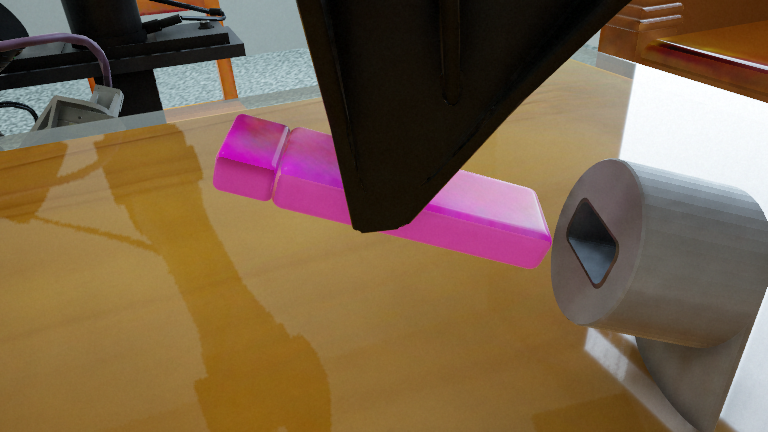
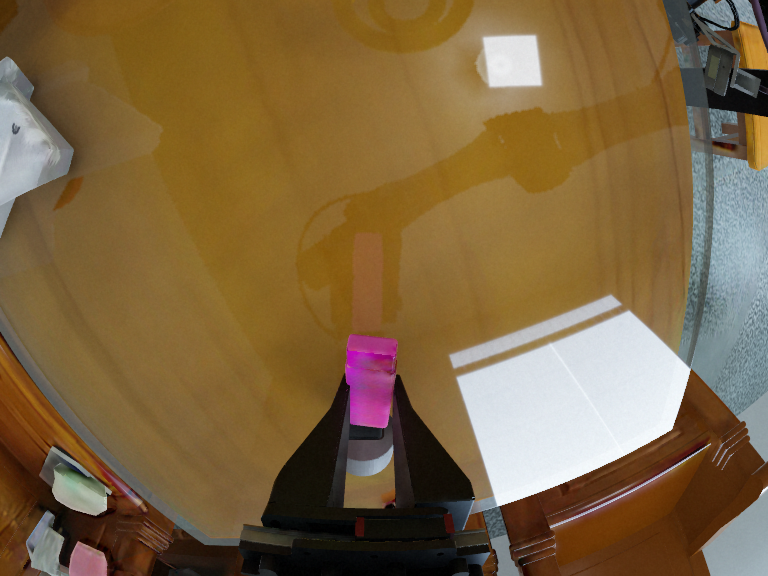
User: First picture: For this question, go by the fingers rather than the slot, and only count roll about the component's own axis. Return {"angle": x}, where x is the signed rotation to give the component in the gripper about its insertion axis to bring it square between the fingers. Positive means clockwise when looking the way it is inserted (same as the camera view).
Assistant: {"angle": -6.3}
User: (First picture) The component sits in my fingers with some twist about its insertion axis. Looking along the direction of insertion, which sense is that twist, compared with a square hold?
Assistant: Clockwise
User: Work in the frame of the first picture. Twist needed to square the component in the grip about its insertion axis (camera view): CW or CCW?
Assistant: CCW
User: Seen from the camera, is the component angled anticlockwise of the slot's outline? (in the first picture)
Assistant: No
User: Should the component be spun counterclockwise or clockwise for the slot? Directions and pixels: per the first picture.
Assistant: Counterclockwise
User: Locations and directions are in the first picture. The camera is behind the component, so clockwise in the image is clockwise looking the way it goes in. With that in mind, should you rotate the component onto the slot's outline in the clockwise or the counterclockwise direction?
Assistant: Rotate it in the counterclockwise direction.
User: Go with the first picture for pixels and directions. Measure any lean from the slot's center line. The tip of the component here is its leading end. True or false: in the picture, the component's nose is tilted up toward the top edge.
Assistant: False
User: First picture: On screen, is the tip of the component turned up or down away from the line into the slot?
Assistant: down
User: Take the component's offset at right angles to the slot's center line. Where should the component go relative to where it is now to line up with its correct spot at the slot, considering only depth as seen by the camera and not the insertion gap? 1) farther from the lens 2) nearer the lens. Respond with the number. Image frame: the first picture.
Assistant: 2
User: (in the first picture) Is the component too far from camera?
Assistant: Yes
